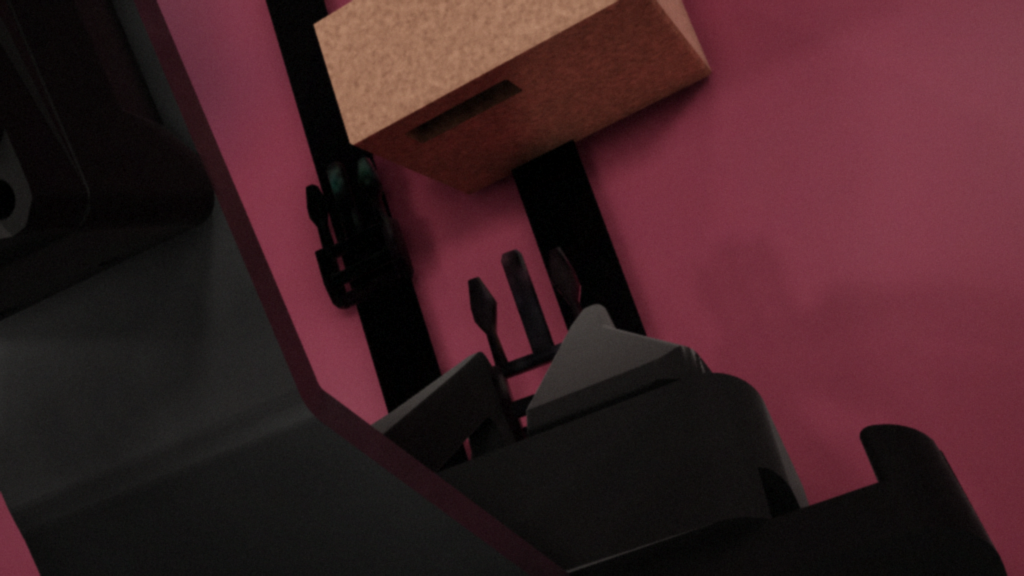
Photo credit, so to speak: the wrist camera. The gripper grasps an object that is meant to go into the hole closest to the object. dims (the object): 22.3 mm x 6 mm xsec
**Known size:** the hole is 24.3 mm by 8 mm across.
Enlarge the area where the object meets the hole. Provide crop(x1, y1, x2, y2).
crop(260, 0, 700, 440)
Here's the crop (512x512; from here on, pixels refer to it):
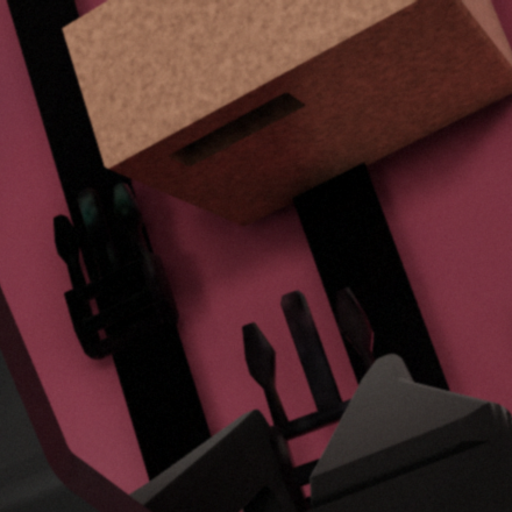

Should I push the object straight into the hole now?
No. Turn the object 17° counterclockwise, as seen from its back end. Then push it straight in.

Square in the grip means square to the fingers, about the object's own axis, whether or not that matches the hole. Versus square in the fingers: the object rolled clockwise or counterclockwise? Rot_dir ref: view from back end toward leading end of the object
Clockwise

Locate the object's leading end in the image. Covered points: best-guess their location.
(291, 294)

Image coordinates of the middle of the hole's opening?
(236, 130)

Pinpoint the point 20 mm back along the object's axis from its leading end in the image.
(330, 406)

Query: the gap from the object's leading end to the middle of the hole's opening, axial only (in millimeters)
31.0 mm

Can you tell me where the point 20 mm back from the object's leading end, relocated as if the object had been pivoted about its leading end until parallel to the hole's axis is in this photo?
(329, 407)
